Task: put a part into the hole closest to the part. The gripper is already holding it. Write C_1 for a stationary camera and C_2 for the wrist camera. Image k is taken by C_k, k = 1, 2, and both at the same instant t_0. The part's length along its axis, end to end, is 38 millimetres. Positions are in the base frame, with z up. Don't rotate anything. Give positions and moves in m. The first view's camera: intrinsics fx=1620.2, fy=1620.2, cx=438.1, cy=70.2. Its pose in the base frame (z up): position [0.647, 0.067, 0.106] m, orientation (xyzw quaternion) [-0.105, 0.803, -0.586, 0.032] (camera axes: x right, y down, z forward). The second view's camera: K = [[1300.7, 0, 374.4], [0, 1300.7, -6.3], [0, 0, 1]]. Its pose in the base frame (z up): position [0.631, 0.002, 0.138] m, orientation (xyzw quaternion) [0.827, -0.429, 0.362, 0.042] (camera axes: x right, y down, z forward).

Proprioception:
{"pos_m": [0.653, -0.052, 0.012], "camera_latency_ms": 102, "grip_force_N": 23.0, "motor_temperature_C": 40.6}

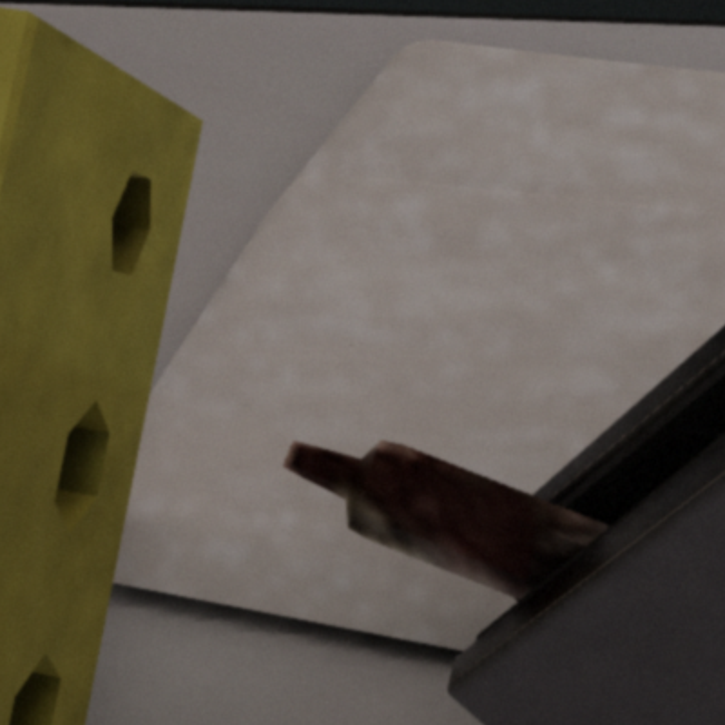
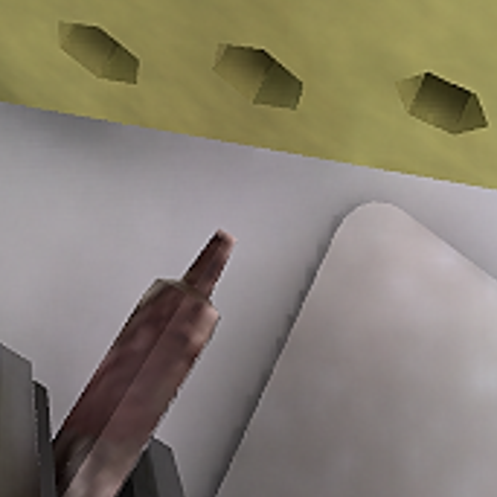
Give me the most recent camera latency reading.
102 ms
